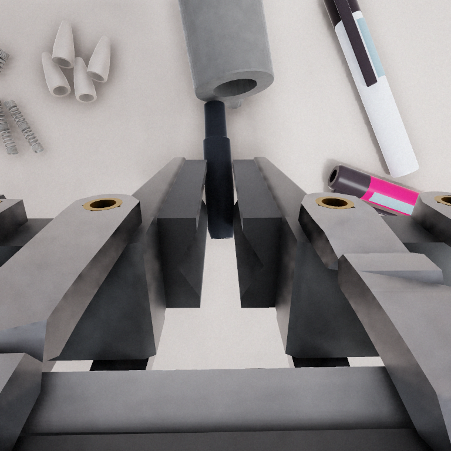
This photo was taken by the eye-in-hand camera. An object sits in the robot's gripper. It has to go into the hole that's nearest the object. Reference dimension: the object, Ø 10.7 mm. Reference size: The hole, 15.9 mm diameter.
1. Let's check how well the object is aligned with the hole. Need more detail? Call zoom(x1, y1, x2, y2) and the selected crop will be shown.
zoom(170, 70, 330, 230)
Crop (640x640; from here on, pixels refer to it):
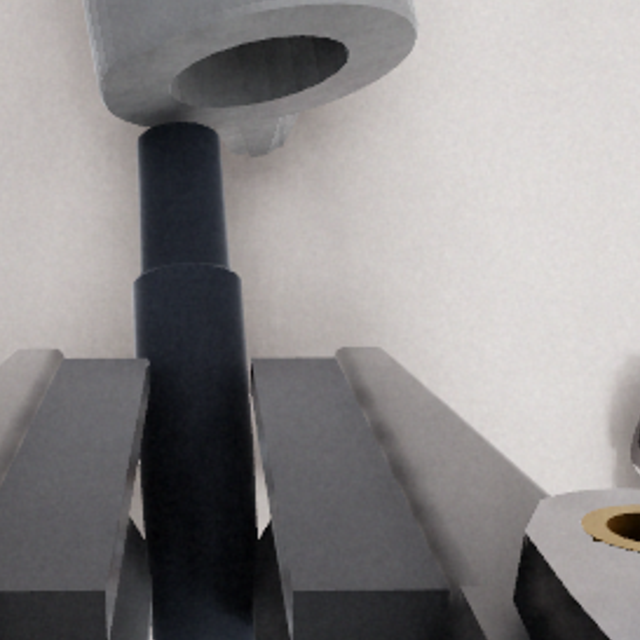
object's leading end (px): (178, 142)
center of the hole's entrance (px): (259, 74)
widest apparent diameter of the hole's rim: 183 px
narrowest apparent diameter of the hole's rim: 62 px
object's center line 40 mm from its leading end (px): (202, 559)
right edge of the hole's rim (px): (349, 55)
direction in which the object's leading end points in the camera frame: [-0.06, -0.99, 0.09]
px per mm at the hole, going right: 11.4
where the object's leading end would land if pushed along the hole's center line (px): (174, 119)
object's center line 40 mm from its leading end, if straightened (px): (251, 557)

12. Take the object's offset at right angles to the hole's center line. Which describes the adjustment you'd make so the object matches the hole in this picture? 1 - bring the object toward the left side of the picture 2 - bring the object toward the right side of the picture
2

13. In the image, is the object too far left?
Yes

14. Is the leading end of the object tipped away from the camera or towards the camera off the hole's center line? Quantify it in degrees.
away, 11.4°

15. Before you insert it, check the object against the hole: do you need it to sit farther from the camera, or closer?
Closer

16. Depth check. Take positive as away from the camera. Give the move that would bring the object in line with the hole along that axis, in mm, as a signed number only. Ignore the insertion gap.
-8

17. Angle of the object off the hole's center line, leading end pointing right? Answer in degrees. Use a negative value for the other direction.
6.0
